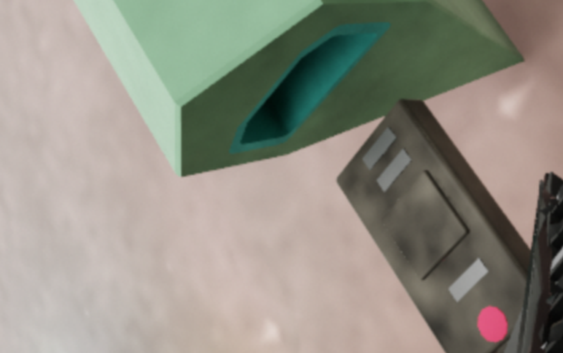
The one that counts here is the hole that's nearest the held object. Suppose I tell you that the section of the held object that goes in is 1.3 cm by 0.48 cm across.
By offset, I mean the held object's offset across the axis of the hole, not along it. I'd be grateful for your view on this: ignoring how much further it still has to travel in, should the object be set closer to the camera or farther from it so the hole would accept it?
closer
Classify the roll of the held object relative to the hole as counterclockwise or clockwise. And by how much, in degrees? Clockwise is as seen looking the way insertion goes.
clockwise, 2°
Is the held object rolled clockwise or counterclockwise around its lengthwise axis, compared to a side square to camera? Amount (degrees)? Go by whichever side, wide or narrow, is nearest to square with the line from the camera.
counterclockwise, 34°
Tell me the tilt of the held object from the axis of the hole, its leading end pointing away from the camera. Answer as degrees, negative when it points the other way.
11
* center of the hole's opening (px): (301, 90)
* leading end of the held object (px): (376, 139)
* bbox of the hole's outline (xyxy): [240, 33, 375, 143]
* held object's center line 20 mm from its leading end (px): (478, 290)
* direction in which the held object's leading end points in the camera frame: [-0.52, -0.76, 0.39]
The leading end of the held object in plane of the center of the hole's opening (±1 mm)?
no
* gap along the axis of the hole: 4.7 mm
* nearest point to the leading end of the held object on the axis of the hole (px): (327, 130)
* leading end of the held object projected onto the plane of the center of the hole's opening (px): (353, 104)
